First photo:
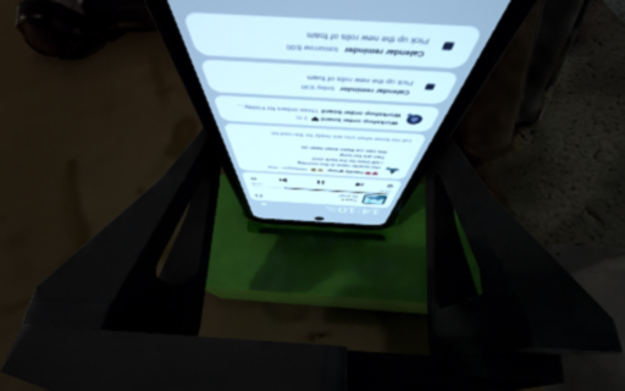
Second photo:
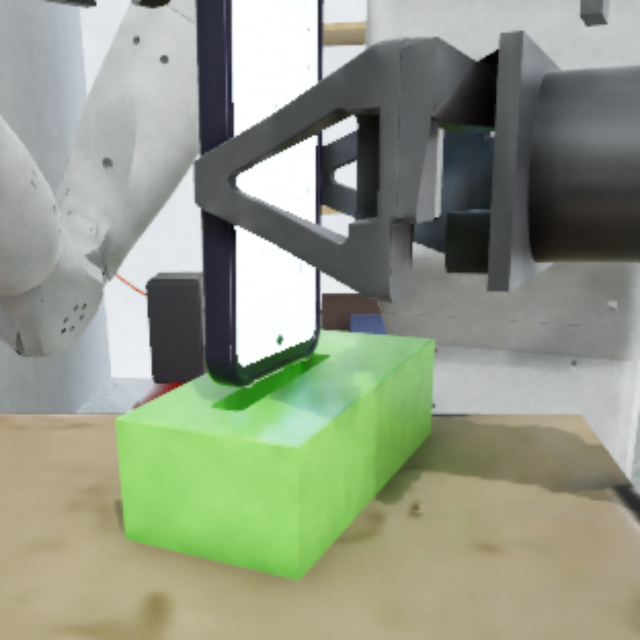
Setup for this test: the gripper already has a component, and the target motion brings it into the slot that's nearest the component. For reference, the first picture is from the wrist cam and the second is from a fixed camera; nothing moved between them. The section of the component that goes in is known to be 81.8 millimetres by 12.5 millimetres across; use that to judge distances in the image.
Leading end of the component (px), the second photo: (268, 371)
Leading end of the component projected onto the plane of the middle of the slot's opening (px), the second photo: (268, 378)
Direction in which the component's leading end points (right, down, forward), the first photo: [0.00, 0.42, 0.91]
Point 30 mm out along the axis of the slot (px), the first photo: (316, 204)
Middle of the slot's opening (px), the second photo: (276, 378)
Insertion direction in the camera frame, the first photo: [0.05, 0.41, 0.91]
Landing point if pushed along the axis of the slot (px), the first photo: (319, 220)
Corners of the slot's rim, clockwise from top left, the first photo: (249, 210), (392, 218), (392, 241), (245, 232)
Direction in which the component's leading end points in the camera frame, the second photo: [0.02, 0.97, 0.26]
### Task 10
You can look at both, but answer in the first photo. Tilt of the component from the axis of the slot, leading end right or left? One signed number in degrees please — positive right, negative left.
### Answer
-3
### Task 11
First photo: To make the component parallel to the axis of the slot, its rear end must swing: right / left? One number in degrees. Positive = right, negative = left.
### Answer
-3
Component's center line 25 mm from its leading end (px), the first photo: (320, 200)
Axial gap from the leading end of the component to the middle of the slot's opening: 2.6 mm
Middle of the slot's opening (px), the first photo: (318, 225)
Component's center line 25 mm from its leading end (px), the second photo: (268, 307)
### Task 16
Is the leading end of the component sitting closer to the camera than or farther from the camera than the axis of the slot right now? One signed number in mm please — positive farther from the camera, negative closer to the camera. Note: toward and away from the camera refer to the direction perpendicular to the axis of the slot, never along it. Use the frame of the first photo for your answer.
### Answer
+3.1
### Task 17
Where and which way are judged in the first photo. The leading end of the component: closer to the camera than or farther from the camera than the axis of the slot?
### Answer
Farther
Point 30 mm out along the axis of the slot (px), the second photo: (274, 302)
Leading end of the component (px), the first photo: (319, 218)
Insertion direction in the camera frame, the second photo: [0.03, 0.95, 0.31]
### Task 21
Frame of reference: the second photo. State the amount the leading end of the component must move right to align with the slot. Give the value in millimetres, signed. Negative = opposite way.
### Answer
+2.8
